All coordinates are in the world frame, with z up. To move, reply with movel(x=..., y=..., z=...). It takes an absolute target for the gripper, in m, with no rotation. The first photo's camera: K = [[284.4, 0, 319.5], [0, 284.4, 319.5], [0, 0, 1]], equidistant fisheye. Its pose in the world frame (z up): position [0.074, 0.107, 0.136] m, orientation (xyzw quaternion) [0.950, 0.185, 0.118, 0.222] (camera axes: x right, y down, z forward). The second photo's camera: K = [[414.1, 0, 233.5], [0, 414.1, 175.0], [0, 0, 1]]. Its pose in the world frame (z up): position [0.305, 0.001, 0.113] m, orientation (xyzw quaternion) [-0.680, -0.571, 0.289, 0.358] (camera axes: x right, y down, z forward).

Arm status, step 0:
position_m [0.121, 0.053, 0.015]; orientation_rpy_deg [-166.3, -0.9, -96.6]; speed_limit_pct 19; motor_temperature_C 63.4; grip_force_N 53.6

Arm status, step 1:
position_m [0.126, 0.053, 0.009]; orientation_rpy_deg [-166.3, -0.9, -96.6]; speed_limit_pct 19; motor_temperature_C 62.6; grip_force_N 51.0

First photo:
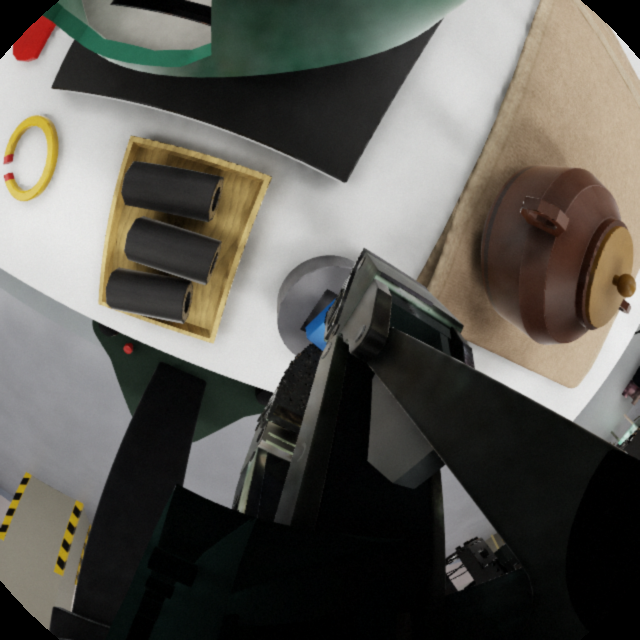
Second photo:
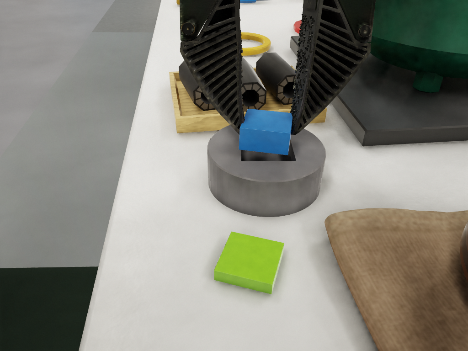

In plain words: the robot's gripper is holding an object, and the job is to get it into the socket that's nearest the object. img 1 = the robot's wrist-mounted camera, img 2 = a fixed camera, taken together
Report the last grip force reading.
51.0 N
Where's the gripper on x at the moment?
0.126
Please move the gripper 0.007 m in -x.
movel(x=0.119, y=0.053, z=0.009)
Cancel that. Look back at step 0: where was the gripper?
[0.121, 0.053, 0.015]
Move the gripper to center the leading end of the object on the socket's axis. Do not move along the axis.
movel(x=0.125, y=0.054, z=0.009)
